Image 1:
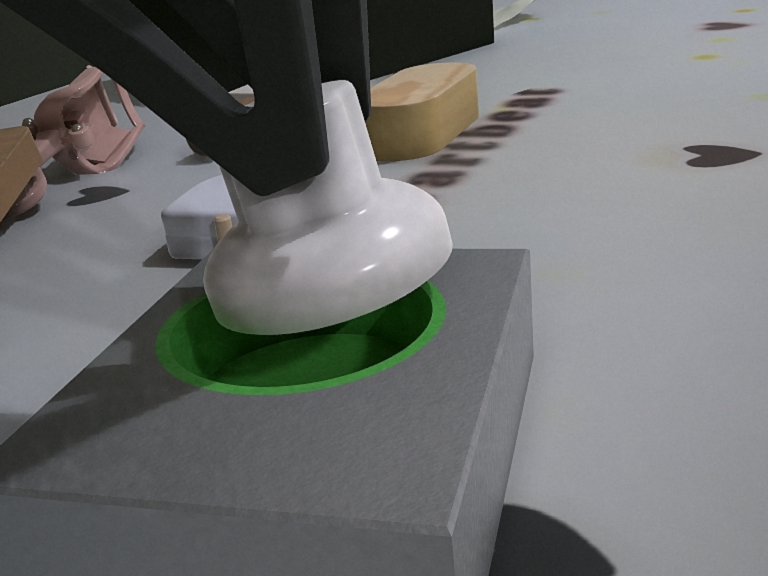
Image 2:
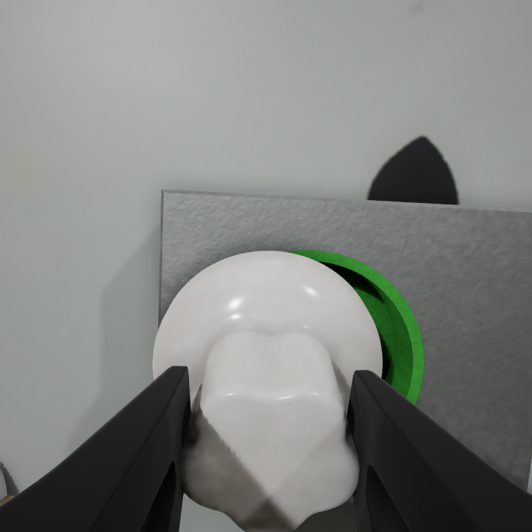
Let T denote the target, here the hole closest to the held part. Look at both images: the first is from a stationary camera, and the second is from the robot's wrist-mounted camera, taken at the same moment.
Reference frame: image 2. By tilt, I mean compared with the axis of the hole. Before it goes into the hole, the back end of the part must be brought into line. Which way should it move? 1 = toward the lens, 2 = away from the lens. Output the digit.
1
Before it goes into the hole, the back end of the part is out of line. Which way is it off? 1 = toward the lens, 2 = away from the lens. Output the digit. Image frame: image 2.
2
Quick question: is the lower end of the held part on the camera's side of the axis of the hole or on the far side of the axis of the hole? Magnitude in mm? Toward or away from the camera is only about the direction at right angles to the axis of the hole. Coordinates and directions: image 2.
5.7 mm to the camera's side
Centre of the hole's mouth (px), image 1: x=301, y=318
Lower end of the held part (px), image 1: x=333, y=275
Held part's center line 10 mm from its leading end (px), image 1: x=318, y=230
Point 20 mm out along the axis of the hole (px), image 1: x=286, y=223
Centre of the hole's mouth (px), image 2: x=306, y=366
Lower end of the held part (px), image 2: x=267, y=354
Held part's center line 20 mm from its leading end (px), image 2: x=268, y=405
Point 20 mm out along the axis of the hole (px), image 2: x=315, y=401
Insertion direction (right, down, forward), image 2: [0.01, -0.13, 0.99]
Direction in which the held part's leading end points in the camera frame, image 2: [-0.01, -0.29, 0.96]
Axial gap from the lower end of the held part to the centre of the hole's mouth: 4.9 mm
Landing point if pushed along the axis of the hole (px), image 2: x=267, y=347
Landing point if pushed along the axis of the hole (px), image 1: x=336, y=297
